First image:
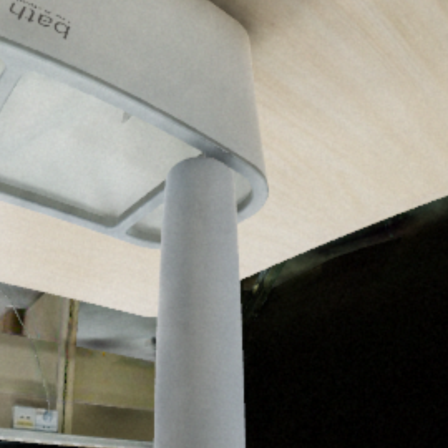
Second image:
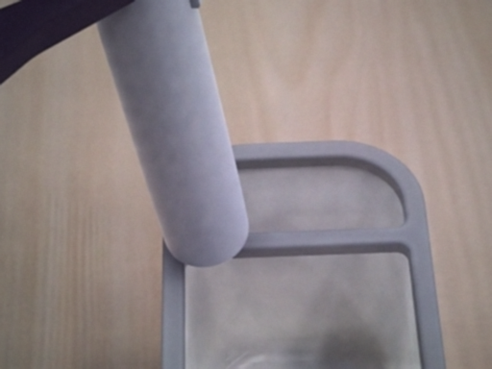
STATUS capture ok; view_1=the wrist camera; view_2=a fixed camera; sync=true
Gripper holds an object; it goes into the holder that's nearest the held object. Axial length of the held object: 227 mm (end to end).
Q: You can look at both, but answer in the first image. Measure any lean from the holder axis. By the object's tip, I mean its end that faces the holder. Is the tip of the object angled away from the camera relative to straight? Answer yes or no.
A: yes
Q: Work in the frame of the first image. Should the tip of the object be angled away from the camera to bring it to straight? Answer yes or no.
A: no
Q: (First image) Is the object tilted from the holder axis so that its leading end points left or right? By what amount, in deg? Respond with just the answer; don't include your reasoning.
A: 0°
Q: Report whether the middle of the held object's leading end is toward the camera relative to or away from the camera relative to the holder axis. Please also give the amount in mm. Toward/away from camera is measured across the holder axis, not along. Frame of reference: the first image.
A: toward, 31.2 mm
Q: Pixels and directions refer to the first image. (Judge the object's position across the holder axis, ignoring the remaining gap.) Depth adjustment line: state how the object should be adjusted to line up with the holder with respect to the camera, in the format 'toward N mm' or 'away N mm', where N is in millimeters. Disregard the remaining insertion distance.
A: away 31.2 mm
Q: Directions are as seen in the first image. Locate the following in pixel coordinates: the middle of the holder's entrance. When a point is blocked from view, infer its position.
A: [192, 214]
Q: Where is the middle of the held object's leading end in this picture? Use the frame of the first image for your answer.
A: [200, 179]
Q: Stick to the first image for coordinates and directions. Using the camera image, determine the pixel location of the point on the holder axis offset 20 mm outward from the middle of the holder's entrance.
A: [191, 254]
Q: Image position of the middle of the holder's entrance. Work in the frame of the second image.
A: [293, 192]
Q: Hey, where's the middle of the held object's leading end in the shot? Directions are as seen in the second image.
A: [207, 233]
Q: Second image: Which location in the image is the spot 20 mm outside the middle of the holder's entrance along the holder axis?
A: [292, 148]
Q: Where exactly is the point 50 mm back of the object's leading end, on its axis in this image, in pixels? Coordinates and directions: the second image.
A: [179, 131]
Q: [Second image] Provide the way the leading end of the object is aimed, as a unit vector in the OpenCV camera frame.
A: [0.13, 0.56, 0.82]
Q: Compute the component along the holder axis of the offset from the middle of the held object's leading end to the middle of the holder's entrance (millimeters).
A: 5.0 mm
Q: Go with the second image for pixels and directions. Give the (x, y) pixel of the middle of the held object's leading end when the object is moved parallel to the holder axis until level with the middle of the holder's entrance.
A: [208, 243]
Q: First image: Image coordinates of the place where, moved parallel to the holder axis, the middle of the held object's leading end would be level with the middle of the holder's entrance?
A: [200, 168]
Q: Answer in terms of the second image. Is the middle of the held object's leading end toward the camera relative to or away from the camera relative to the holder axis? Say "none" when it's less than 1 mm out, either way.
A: toward
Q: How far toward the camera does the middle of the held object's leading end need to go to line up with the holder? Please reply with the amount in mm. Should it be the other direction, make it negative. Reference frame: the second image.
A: -17.9
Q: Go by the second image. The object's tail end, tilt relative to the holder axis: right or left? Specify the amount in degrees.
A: left, 6°
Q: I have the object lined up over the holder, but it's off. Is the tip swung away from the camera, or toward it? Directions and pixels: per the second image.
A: Away from the camera.
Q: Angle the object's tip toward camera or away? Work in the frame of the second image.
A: toward
